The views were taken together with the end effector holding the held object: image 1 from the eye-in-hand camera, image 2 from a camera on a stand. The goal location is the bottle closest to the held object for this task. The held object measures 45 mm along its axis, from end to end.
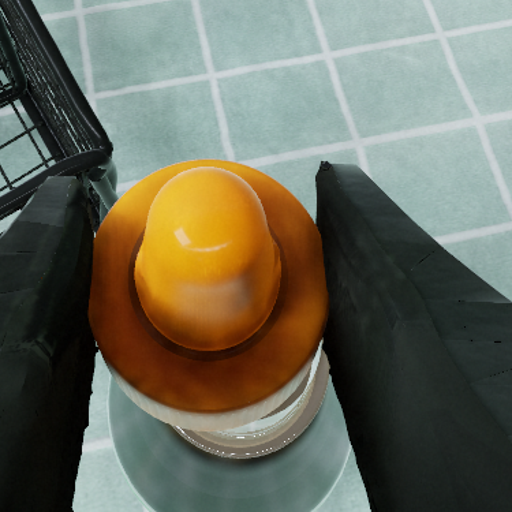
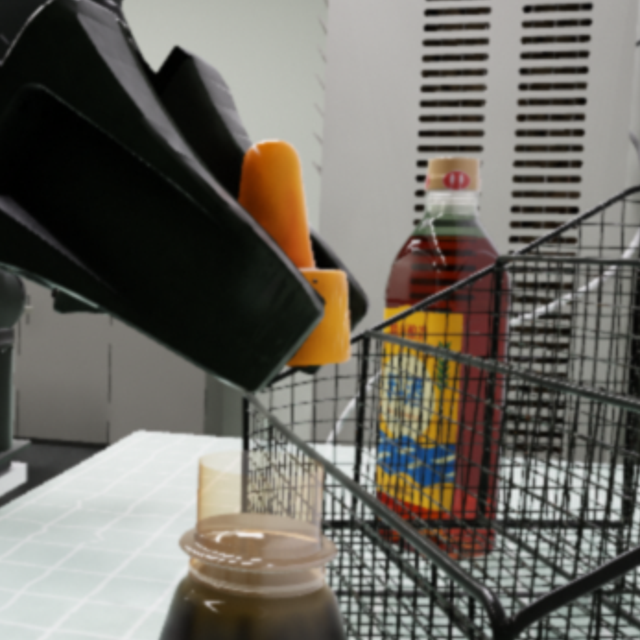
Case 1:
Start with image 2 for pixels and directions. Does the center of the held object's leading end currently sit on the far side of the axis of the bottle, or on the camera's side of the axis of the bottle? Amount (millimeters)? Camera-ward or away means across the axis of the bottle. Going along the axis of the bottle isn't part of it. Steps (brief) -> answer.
Lower end at (272, 360), bottle at (258, 529)
Gap along the axis ≈ 34.2 mm
Pushed straight on, it lands at (266, 523)
Its miss has a component of 6.7 px away from the camera
Scale that way ≈ 1.3 px/mm
Offset = 6.7 / 1.3 = 5.2 mm
Final answer: far side, 5.2 mm
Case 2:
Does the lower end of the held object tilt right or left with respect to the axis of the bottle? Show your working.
Lower end at (272, 360)
30 mm back along its center line: (271, 212)
If it were straight, that would be at (278, 212)
The difference has a component of 6.5 px left
At about 4.97 px/mm, that's 6.5 / 4.97 = 1.3 mm
Its top leans asin(1.3 / 30) = 2° that way, so its lower end points right
Final answer: right
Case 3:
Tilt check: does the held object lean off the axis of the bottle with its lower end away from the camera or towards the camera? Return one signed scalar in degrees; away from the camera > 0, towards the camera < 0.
-1
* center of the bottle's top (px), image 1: (239, 350)
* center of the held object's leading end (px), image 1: (208, 303)
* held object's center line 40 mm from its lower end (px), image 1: (206, 225)
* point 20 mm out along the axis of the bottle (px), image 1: (243, 324)
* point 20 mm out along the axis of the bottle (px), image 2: (261, 432)
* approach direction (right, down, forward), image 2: [-0.03, 1.00, 0.10]
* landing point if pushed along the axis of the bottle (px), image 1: (208, 352)
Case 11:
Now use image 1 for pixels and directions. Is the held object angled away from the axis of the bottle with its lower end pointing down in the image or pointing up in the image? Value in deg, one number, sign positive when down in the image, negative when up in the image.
-3
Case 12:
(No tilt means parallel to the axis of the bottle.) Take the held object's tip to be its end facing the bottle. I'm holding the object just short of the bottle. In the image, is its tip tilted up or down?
Up
